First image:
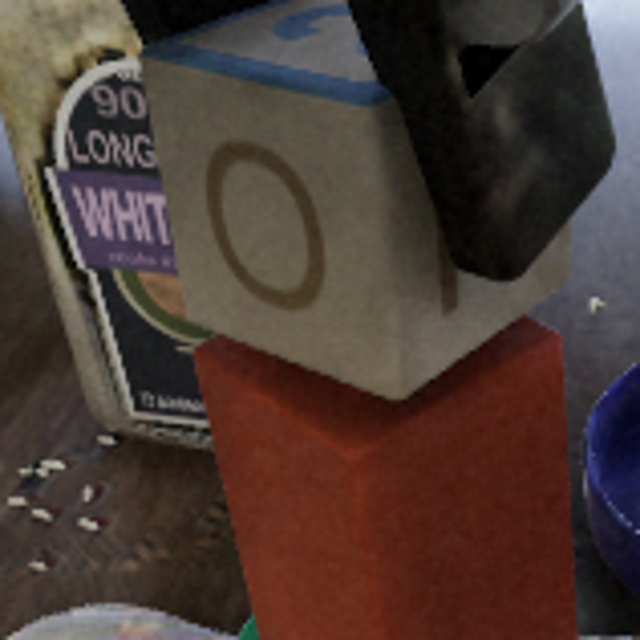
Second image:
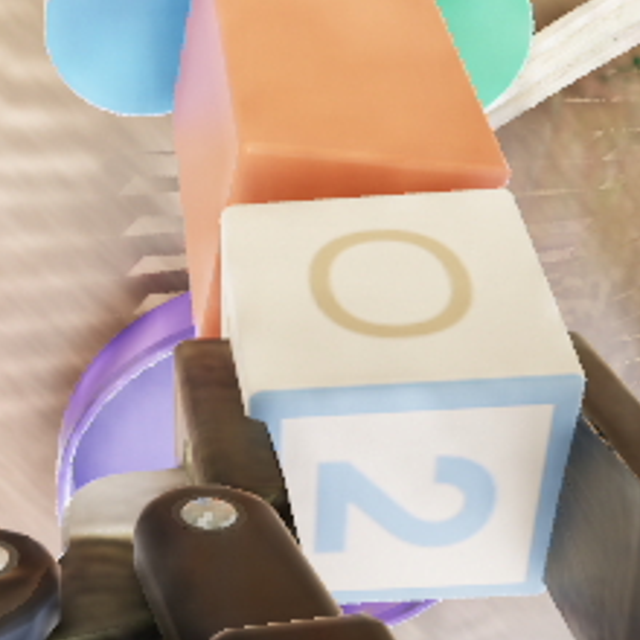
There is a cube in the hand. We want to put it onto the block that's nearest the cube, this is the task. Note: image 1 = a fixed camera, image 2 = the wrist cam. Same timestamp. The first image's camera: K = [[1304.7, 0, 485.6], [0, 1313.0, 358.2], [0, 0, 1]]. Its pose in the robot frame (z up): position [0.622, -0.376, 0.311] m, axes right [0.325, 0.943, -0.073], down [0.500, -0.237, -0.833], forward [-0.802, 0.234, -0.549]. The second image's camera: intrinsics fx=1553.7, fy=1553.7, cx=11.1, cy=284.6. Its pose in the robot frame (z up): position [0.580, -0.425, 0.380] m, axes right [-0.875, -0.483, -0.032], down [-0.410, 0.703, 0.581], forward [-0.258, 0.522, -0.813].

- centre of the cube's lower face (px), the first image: (382, 304)
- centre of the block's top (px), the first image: (374, 337)
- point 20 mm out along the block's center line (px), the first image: (350, 168)
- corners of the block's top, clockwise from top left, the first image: (184, 344), (394, 243), (567, 329), (348, 456)
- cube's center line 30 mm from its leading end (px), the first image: (355, 31)
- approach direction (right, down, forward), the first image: [0.07, 0.83, 0.55]
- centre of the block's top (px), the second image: (348, 270)
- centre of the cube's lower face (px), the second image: (358, 303)
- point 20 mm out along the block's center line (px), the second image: (376, 383)
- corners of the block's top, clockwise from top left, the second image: (240, 143), (516, 170), (444, 385), (195, 361)
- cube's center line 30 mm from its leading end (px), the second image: (406, 499)
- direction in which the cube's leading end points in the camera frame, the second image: [0.02, -0.62, 0.78]
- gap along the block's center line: 2.4 mm
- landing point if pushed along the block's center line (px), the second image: (354, 290)
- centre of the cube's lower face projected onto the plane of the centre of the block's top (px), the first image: (384, 323)

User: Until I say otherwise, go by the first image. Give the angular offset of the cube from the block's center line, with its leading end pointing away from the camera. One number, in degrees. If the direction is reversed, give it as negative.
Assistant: -2.5

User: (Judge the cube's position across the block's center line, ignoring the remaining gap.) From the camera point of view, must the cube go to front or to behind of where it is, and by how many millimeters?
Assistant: To front, 2.6 mm

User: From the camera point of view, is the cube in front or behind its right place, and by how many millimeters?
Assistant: Behind, 2.6 mm

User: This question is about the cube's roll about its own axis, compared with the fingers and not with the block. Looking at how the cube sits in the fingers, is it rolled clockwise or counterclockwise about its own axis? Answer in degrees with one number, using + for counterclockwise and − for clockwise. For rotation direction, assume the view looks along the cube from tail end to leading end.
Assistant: 2.8

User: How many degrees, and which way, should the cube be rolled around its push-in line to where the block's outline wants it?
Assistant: 10.6° clockwise.

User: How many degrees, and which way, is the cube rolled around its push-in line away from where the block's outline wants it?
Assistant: 10.6° counterclockwise.

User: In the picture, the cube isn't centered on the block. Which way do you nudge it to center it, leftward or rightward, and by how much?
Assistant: Leftward, 1.4 mm

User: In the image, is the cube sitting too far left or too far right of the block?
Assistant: Right

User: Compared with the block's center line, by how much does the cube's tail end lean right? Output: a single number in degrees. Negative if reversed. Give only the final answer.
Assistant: 1.8

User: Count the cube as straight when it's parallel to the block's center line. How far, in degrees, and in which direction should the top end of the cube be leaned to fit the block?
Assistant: 1.8° to the left
